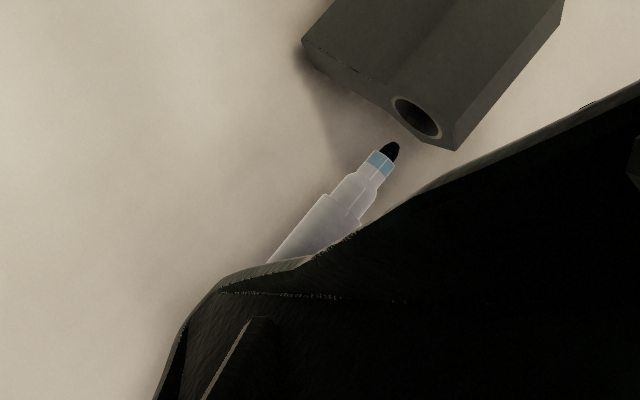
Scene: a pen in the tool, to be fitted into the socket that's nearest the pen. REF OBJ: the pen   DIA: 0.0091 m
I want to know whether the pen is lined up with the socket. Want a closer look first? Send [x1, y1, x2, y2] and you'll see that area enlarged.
[240, 30, 510, 300]
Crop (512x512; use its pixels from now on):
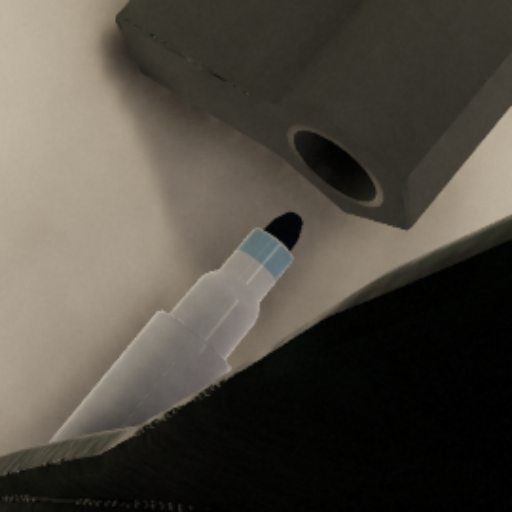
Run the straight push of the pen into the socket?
No. Move the pen 2.5 mm away from the camera. Then guide it straight in.
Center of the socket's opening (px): (334, 166)
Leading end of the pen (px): (297, 215)
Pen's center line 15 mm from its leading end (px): (202, 330)
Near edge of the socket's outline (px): (346, 151)
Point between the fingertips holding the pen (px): (57, 508)
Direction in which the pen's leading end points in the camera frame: [0.64, -0.76, 0.10]
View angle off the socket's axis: 70°
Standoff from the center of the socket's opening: 7.2 mm
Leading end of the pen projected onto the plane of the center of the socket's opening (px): (342, 162)
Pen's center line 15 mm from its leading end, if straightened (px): (201, 330)
